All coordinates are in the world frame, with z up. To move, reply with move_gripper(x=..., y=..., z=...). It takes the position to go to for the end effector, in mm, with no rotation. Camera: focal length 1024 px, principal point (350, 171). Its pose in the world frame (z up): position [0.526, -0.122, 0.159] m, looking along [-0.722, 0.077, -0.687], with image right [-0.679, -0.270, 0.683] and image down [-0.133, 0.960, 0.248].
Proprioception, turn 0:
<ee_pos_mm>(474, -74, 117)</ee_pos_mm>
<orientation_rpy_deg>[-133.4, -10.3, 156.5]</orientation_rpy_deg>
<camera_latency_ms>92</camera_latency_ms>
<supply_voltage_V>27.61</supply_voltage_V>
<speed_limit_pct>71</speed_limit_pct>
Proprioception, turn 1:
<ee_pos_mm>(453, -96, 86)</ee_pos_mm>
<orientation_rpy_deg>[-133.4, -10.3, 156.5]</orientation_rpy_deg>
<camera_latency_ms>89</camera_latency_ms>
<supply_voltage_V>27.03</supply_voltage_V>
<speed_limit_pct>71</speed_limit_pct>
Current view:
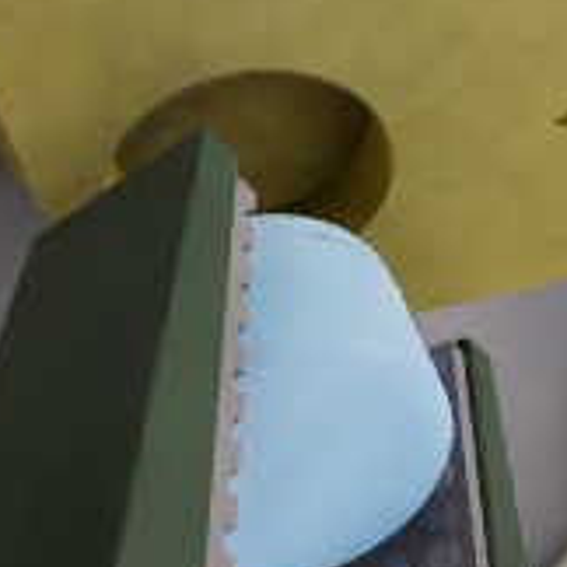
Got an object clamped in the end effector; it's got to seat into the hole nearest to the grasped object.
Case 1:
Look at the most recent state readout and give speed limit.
71%
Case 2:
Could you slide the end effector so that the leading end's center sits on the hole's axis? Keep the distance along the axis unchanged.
move_gripper(x=454, y=-101, z=89)
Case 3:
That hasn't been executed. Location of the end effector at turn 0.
(474, -74, 117)
